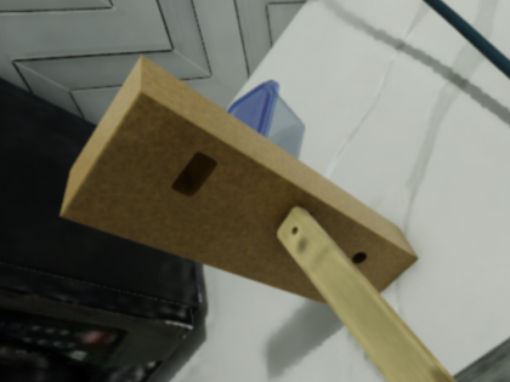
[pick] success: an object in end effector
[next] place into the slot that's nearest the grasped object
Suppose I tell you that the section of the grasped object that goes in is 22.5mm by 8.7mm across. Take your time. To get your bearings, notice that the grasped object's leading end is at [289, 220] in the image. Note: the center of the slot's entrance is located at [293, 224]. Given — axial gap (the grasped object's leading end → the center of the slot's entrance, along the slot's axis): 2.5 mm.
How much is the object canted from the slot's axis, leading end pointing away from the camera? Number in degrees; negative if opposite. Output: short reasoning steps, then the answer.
Leading end at [289, 220]
50 mm back along its center line: [330, 269]
If it were straight, that would be at [311, 281]
The difference has a component of 3.0 px nearer to the camera
At about 1.26 px/mm, that's 3.0 / 1.26 = 2.4 mm
Its tail end leans asin(2.4 / 50) = 3° that way, so its leading end points further from the camera
Final answer: 3

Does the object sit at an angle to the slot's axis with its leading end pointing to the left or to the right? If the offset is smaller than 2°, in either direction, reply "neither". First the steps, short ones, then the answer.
Leading end at [289, 220]
50 mm back along its center line: [330, 269]
If it were straight, that would be at [311, 281]
The difference has a component of 21.2 px to the right
At about 1.97 px/mm, that's 21.2 / 1.97 = 10.8 mm
Its tail end leans asin(10.8 / 50) = 12° that way, so its leading end points to the left
Final answer: left

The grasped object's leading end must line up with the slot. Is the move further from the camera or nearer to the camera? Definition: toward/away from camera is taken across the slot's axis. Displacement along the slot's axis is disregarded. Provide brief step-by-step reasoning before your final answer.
Leading end at [289, 220], slot at [293, 224]
Gap along the axis ≈ 2.5 mm
Pushed straight in, it lands at [289, 218]
Its miss has a component of 7.6 px nearer to the camera
Scale that way ≈ 1.28 px/mm
Offset = 7.6 / 1.28 = 5.9 mm
Final answer: further
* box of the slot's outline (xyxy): [274, 207, 310, 240]
